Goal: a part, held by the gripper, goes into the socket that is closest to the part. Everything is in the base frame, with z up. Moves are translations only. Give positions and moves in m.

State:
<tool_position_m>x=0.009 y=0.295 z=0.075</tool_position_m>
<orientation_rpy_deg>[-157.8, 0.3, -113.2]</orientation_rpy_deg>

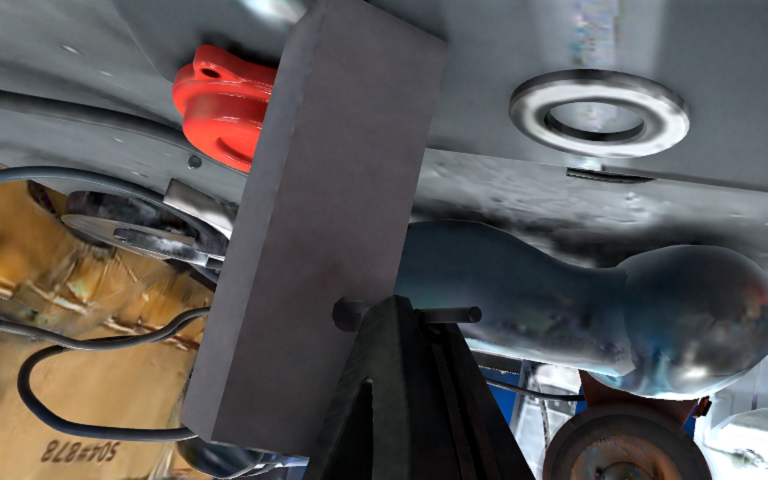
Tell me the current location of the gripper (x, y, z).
x=0.009 y=0.295 z=0.075
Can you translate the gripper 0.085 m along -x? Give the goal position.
x=-0.076 y=0.295 z=0.075
